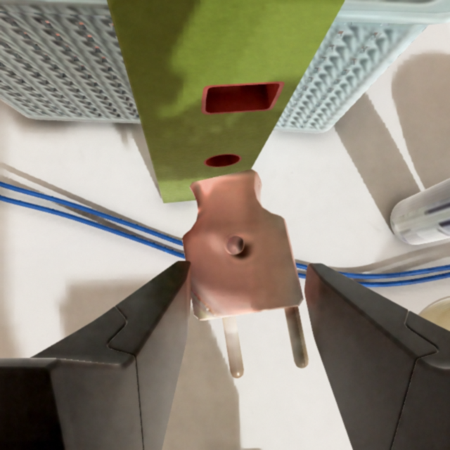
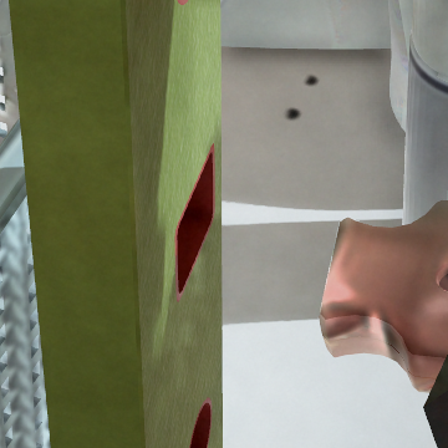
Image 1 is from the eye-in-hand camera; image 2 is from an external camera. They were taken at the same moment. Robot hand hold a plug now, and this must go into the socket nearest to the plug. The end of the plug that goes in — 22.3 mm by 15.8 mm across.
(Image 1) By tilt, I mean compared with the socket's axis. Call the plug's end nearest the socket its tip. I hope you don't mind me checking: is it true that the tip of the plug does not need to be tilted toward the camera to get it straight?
No
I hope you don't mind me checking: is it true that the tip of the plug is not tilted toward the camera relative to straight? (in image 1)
Yes
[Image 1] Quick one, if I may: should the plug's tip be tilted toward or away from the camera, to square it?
Toward
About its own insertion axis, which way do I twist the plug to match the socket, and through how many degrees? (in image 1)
Clockwise, through 18 degrees.
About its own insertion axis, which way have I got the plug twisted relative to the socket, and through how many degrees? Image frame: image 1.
Counterclockwise, through 18 degrees.
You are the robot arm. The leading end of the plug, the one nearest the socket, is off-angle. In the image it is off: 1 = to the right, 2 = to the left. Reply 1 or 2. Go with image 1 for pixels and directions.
2
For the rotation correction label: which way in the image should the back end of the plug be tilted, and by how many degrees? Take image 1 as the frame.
Left, 2°
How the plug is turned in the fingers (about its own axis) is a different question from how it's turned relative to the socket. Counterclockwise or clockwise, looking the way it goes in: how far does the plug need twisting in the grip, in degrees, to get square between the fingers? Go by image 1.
clockwise, 14 degrees
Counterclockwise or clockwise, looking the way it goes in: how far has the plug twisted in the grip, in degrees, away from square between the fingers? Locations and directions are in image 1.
counterclockwise, 14 degrees
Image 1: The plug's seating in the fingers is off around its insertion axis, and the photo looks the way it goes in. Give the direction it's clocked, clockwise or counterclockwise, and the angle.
counterclockwise, 14°
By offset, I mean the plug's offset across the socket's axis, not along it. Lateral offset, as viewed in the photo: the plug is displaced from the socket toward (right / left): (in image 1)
Left
